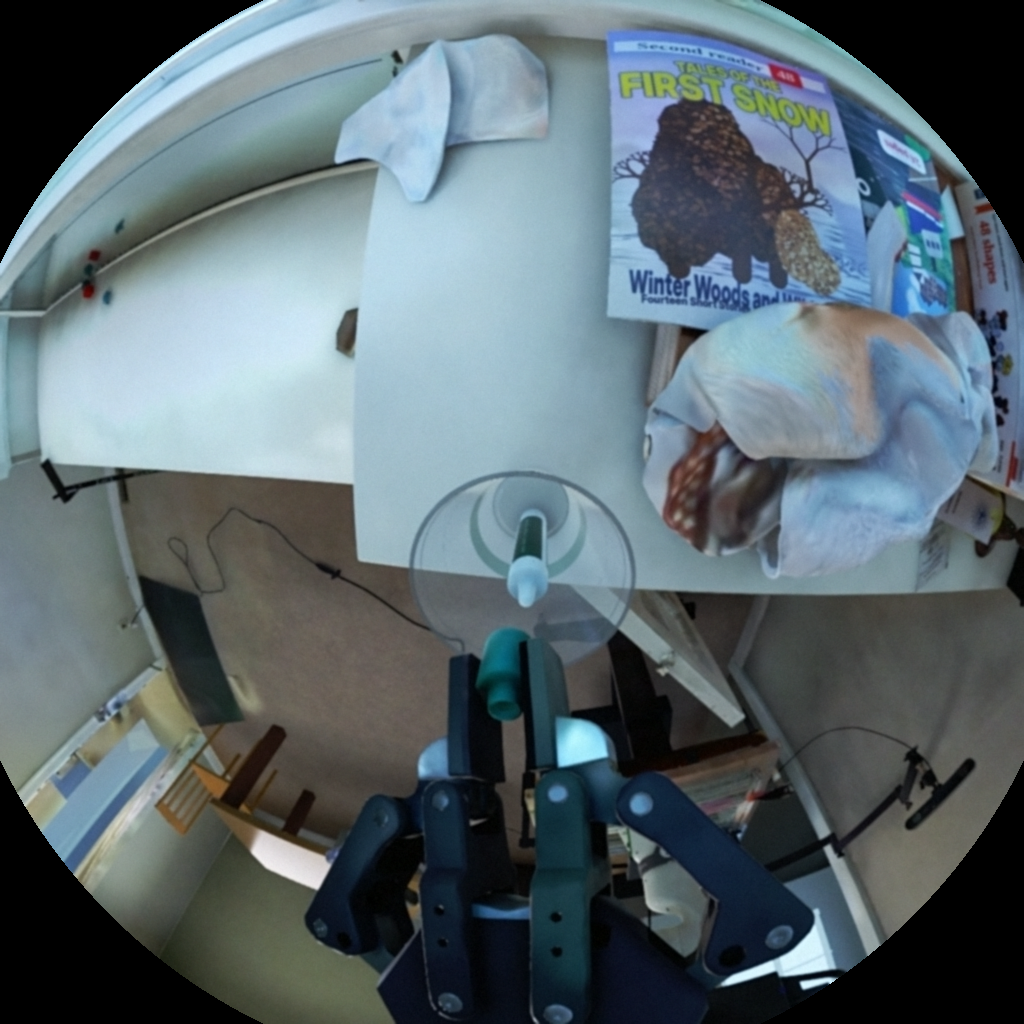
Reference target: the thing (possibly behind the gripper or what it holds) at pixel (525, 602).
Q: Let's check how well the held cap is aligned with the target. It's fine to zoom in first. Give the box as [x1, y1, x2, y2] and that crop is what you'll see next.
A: [440, 560, 590, 710]
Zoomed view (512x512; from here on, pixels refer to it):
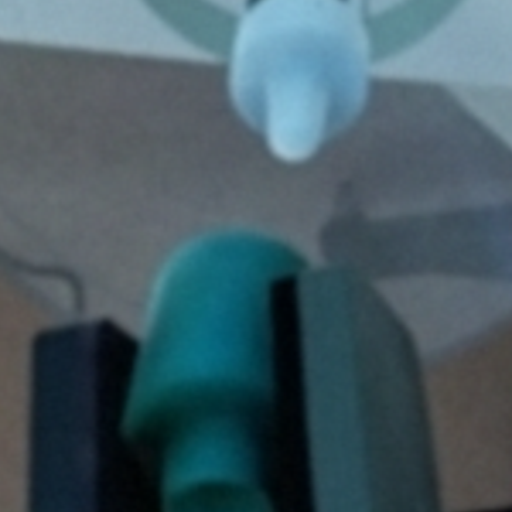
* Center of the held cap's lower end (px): (242, 299)
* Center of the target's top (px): (293, 145)
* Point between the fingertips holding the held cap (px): (231, 337)
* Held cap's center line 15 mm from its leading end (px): (232, 408)
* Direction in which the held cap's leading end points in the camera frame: [0.06, -0.37, 0.93]
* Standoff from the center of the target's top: 33.2 mm
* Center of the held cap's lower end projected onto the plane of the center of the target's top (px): (266, 131)
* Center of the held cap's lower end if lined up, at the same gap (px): (276, 315)

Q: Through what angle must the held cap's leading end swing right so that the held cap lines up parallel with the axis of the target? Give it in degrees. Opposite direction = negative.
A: +1.5

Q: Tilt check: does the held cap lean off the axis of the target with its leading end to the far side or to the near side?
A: Near side

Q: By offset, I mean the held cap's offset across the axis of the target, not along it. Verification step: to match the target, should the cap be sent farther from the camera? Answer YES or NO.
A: YES
